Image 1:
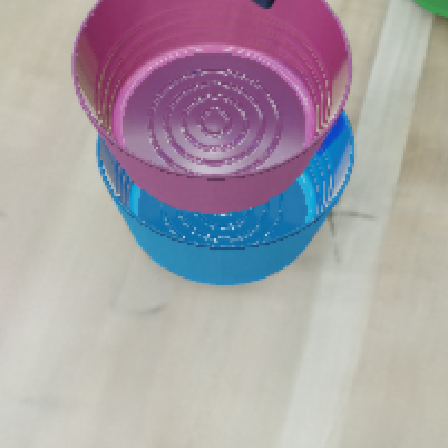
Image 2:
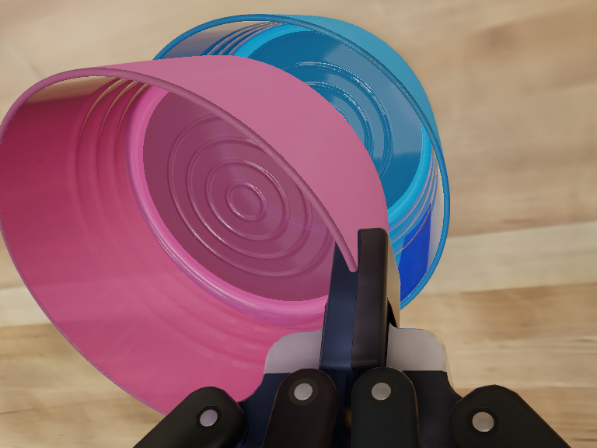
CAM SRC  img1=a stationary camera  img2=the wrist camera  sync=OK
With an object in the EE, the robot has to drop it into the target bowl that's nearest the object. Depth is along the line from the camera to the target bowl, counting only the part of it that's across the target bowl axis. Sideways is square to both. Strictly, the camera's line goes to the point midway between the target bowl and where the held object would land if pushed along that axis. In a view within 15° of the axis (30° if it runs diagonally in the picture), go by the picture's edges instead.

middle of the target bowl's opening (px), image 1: (226, 143)
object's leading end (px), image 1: (214, 127)
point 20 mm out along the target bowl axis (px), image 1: (227, 115)
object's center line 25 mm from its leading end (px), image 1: (214, 94)
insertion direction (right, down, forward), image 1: [-0.09, 0.61, 0.79]
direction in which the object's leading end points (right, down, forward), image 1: [-0.08, 0.52, 0.85]
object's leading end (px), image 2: (251, 195)
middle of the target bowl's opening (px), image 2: (275, 192)
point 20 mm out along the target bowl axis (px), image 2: (252, 220)
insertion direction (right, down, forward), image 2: [0.35, -0.49, 0.80]
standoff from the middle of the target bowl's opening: 12.3 mm
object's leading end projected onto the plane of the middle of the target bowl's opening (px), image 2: (266, 178)
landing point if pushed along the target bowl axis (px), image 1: (214, 144)
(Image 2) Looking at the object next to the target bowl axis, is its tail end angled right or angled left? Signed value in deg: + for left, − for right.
2
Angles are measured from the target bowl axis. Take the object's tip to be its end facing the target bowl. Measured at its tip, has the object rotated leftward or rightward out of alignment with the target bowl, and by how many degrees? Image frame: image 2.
Rightward, 2°
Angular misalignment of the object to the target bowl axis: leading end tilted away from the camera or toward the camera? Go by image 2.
toward
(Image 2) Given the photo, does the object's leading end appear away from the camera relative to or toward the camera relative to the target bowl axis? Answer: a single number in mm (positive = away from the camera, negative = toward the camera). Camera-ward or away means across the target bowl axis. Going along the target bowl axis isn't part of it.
-1.5
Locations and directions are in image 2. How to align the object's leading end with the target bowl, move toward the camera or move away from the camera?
away
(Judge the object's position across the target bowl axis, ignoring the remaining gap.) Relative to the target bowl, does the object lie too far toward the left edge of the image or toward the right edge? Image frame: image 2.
It lies too far toward the left edge.
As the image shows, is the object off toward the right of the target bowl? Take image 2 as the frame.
No
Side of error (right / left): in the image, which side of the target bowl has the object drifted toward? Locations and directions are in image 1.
Left
